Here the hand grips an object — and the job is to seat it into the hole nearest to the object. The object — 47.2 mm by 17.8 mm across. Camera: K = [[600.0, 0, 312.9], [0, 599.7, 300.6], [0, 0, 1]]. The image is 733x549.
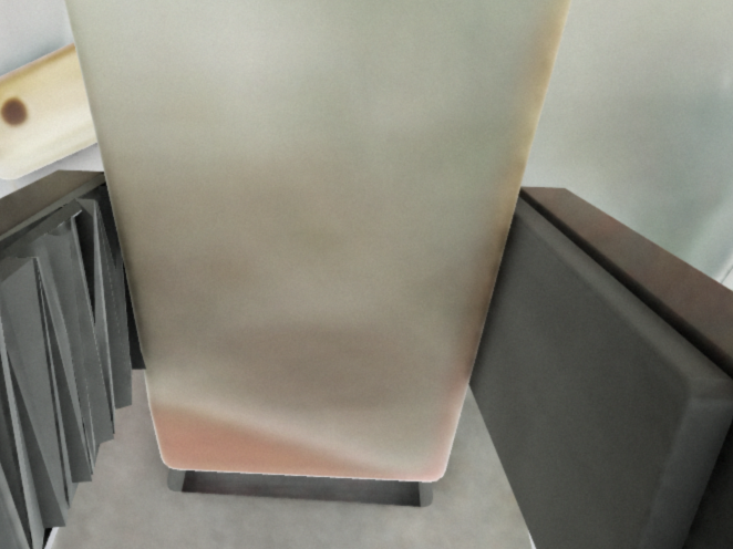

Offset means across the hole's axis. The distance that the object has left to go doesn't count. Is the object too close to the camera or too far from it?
Too close
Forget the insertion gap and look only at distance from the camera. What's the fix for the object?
Move it away from the camera.
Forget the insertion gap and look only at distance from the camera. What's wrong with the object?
Too close to the camera.
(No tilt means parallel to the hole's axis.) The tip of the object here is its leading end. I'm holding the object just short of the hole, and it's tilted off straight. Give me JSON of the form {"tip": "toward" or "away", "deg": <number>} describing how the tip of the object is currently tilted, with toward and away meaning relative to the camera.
{"tip": "toward", "deg": 4}
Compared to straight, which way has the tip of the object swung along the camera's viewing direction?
Toward the camera
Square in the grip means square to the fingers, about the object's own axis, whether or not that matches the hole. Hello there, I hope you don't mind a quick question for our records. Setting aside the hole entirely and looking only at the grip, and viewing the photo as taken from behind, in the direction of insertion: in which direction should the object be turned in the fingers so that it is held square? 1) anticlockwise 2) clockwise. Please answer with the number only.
1
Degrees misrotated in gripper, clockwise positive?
+2°
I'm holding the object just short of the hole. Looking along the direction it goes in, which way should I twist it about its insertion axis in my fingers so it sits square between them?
Counterclockwise
